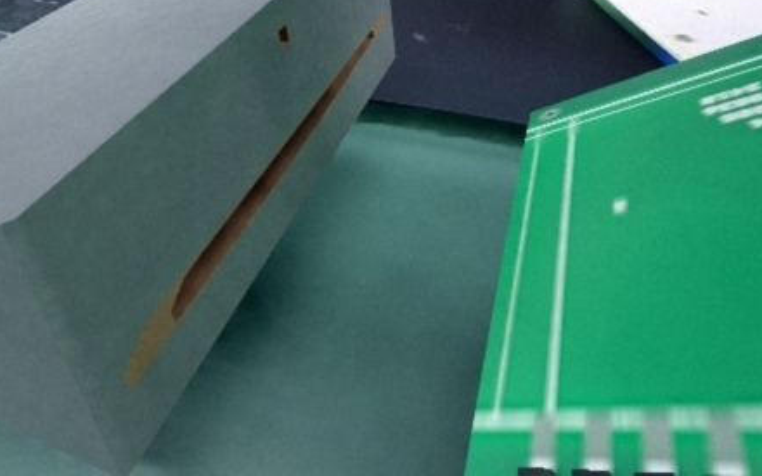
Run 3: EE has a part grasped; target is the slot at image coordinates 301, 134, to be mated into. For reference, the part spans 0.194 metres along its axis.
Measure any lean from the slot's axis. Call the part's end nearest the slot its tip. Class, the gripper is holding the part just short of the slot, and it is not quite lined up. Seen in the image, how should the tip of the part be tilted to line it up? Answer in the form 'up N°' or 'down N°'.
up 19.9°

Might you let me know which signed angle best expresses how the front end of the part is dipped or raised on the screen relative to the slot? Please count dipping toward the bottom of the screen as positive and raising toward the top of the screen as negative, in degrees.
+19.9°

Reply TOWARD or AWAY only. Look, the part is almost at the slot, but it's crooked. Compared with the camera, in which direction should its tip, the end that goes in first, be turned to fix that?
TOWARD

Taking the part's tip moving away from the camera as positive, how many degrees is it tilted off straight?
15.3°

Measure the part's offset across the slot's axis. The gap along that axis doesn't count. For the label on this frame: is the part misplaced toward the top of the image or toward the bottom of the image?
Bottom

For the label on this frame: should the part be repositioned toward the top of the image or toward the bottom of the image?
Top
